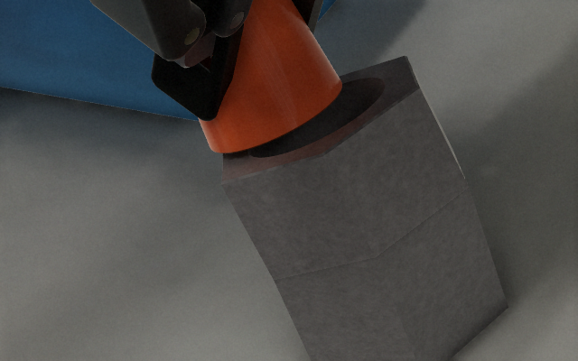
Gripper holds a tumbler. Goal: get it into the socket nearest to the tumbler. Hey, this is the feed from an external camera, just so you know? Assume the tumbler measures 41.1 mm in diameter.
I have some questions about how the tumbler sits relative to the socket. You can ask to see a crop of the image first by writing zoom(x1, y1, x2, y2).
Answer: zoom(140, 0, 480, 340)
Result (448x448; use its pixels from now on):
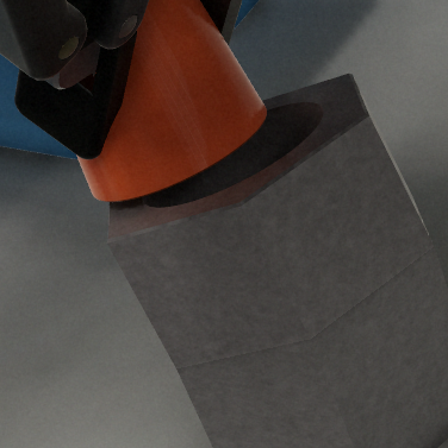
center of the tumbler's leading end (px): (179, 152)
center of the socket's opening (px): (232, 153)
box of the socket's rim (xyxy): [142, 102, 322, 207]
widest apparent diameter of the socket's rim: 202 px
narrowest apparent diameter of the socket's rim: 55 px
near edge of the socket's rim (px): (246, 178)
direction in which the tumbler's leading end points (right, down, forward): [0.43, 0.84, 0.32]
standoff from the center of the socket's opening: 2 mm
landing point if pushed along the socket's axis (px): (184, 161)
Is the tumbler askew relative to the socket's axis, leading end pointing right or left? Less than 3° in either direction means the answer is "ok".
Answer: ok
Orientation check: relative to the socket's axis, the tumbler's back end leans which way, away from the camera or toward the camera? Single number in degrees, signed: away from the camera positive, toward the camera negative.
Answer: -1
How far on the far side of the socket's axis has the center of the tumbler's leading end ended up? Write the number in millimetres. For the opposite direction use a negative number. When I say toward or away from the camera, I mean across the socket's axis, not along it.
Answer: 12
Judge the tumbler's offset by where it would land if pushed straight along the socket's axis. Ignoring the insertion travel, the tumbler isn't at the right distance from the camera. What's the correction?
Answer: Bring it closer to the camera.
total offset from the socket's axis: 15 mm
